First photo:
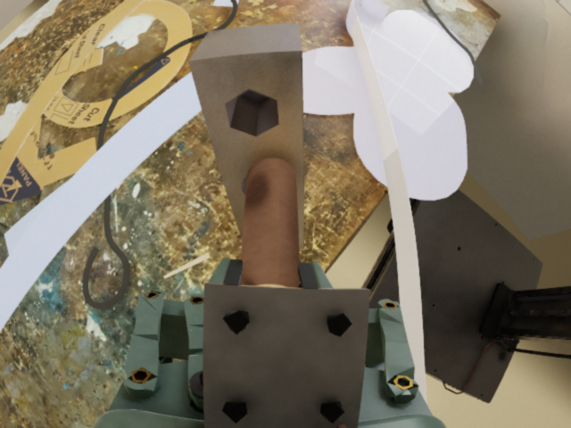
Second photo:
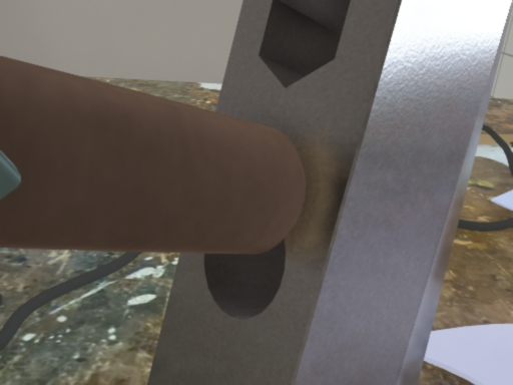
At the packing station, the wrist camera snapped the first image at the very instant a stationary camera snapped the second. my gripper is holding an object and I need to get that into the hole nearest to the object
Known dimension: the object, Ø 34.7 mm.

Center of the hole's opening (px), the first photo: (264, 187)
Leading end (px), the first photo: (271, 172)
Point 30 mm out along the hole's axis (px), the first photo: (262, 218)
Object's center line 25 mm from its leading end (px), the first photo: (271, 200)
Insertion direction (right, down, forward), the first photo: [0.00, -0.81, 0.59]
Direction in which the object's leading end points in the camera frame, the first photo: [-0.01, -0.82, 0.57]
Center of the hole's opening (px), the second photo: (241, 256)
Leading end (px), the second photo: (264, 191)
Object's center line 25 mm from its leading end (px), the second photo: (191, 180)
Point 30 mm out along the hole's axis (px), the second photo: (154, 251)
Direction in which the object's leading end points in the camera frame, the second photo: [0.73, 0.10, 0.68]
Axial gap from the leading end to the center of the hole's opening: 5.0 mm
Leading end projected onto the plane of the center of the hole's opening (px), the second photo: (277, 193)
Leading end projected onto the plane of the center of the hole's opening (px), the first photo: (271, 167)
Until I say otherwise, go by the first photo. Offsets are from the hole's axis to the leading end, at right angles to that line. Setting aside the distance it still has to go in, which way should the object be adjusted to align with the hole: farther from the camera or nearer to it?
Farther
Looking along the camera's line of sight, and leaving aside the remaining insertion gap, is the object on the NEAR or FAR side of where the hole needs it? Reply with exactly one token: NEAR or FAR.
NEAR
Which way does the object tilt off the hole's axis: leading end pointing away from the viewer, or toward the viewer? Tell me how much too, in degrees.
1.3° toward
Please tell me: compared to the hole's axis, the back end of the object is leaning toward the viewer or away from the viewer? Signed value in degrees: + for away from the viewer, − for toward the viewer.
+1.3
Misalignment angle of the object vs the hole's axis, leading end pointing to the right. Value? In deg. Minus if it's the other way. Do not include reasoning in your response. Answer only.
-1.2
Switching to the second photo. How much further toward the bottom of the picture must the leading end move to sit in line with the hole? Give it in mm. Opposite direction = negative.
+19.4
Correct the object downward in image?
Yes
